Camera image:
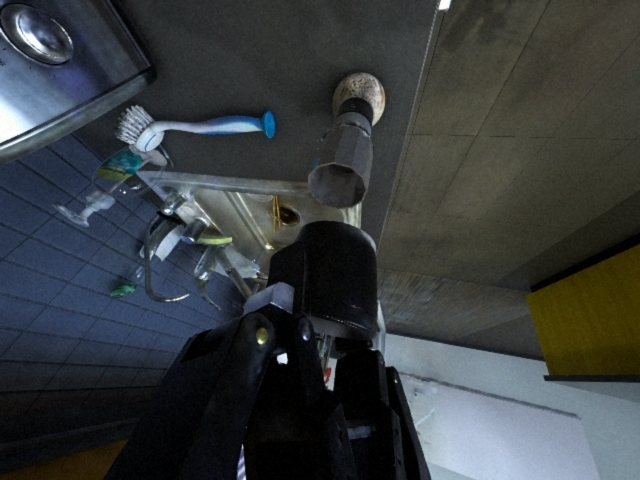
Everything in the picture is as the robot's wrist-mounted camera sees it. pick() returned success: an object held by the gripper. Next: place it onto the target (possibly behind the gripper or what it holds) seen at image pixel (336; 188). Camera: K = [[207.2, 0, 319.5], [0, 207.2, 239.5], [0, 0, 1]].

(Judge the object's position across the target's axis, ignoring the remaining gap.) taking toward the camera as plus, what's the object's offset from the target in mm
+6.6 mm
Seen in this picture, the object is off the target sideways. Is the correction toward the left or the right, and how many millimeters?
Toward the left, 8.8 mm
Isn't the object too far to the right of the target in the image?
Yes
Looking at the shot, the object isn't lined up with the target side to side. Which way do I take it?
Left
